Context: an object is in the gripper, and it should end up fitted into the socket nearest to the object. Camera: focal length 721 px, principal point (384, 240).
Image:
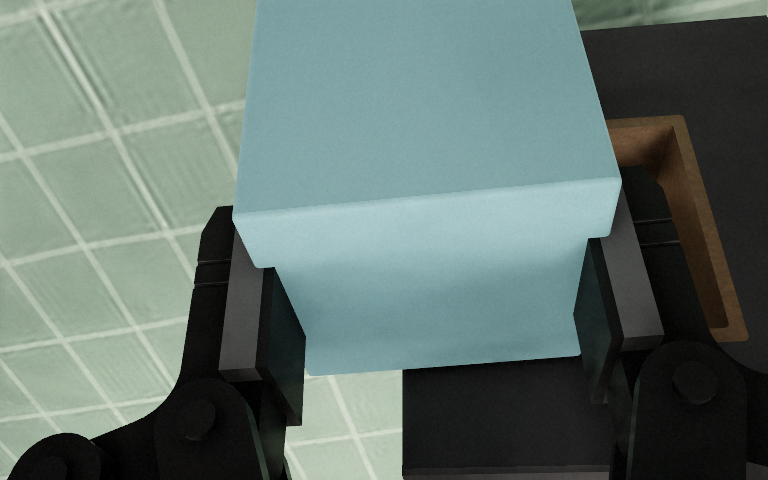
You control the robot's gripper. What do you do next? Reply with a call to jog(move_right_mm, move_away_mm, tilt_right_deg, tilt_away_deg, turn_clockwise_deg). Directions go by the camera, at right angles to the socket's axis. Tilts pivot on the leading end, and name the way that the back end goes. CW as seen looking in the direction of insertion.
jog(28.5, 12.4, 0, -1, 3)

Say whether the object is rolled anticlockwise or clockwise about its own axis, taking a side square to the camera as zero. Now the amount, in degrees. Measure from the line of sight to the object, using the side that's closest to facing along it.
1 degree clockwise

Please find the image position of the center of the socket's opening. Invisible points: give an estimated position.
(571, 223)

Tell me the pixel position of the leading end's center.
(433, 254)

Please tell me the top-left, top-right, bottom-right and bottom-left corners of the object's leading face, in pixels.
(315, 172), (539, 149), (582, 357), (308, 378)

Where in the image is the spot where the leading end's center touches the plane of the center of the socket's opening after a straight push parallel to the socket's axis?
(435, 267)
